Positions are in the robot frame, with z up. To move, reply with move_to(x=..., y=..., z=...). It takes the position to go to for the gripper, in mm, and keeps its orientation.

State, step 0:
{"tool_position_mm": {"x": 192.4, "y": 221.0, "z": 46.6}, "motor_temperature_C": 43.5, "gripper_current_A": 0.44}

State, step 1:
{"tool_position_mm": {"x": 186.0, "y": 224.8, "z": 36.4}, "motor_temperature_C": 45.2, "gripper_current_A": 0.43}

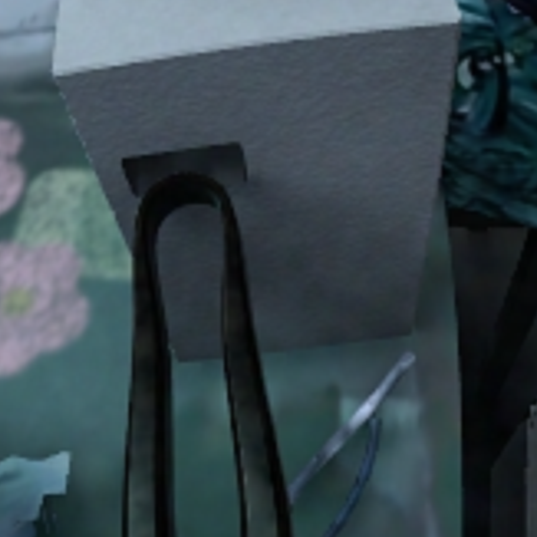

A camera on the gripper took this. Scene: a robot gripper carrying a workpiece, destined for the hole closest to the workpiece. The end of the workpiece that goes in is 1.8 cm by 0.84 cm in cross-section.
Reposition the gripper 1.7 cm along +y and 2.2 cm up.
move_to(x=186.0, y=241.8, z=58.4)

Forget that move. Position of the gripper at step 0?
{"x": 192.4, "y": 221.0, "z": 46.6}
